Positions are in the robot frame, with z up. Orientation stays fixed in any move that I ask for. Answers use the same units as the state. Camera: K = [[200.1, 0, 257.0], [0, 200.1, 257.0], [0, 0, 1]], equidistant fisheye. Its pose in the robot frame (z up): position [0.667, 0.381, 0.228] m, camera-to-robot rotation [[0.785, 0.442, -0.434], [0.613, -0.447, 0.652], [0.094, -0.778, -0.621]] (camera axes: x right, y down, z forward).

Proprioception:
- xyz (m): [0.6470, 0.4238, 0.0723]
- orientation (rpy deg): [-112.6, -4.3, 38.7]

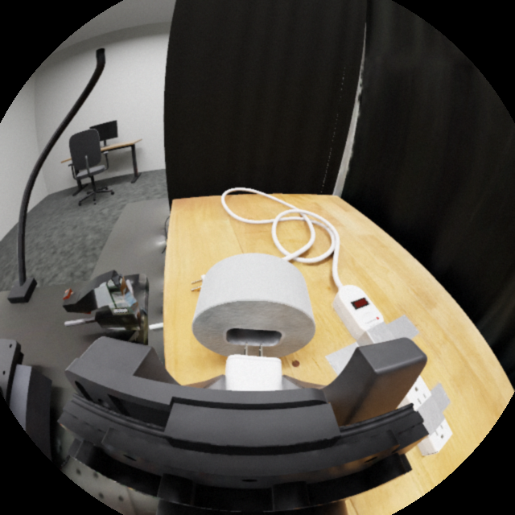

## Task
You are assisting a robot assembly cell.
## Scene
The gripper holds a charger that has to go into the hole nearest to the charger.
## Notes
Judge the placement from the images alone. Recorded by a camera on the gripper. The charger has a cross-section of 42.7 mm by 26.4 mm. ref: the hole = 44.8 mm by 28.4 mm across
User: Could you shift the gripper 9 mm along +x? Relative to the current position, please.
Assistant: [0.0090, 0.0000, 0.0000]
